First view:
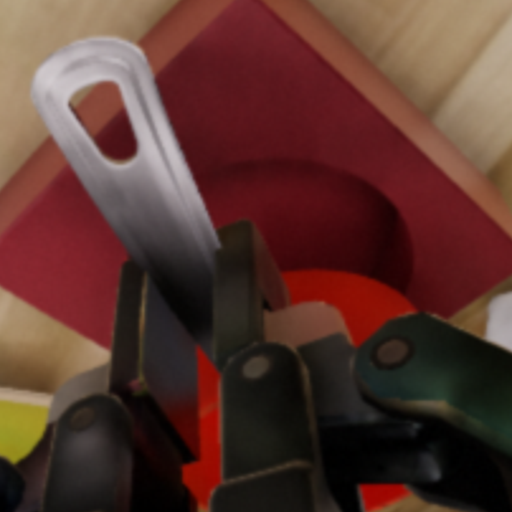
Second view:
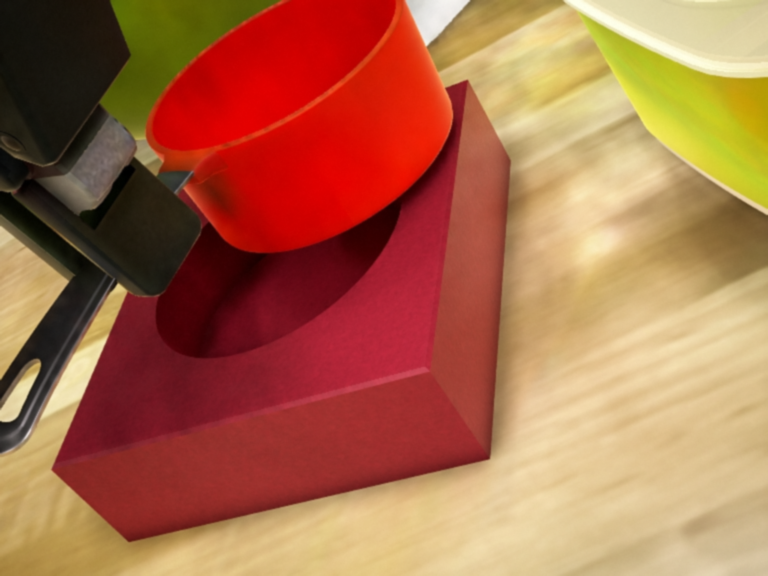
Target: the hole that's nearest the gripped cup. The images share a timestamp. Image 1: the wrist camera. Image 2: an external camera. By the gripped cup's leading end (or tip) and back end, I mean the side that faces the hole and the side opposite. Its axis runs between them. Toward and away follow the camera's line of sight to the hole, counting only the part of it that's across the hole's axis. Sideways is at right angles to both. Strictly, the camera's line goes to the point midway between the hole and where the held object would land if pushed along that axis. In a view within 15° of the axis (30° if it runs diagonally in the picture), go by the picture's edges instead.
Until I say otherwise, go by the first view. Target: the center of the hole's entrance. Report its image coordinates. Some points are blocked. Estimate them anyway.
[270, 278]
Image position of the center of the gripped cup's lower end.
[298, 356]
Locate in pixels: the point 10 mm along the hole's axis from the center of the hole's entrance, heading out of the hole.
[273, 306]
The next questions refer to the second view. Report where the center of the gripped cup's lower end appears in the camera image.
[334, 166]
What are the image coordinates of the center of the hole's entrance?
[275, 249]
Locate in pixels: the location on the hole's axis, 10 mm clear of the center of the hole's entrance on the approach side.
[254, 221]
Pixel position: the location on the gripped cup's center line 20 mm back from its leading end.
[298, 105]
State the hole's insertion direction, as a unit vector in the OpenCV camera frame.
[0.46, 0.68, 0.57]
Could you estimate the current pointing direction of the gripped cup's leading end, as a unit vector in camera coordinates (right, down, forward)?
[0.44, 0.71, 0.55]
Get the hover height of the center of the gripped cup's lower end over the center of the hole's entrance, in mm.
2.5
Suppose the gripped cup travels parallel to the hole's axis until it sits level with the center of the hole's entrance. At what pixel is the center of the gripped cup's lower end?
[338, 173]
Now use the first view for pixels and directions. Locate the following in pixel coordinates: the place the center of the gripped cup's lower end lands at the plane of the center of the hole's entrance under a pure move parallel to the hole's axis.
[297, 349]
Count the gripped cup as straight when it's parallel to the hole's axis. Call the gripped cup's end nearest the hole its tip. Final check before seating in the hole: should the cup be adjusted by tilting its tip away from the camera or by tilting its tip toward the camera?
It should be adjusted by tilting its tip 2° away from the camera.
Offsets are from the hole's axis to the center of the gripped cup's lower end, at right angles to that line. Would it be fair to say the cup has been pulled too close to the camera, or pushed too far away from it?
pushed
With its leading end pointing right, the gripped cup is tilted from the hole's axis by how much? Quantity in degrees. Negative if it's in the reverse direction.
0
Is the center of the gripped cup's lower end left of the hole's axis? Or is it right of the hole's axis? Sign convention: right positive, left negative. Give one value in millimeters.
4.7
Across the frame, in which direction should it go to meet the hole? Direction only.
left
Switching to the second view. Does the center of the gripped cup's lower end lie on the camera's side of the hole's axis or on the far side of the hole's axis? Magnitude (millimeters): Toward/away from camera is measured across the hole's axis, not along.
14.4 mm to the far side
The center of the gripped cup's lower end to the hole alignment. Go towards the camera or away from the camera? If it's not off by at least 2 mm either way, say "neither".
towards
